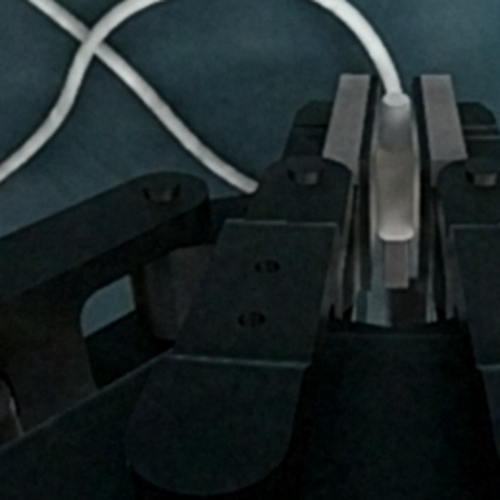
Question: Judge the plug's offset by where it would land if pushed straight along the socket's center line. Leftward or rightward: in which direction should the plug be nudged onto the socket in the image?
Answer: Rightward
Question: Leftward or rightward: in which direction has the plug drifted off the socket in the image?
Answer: Leftward
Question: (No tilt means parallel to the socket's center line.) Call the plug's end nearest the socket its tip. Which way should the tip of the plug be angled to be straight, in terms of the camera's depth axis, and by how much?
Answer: Away from the camera, 6°
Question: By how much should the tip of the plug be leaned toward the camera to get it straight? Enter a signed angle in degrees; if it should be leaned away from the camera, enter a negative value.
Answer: -6°
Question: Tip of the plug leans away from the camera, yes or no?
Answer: No
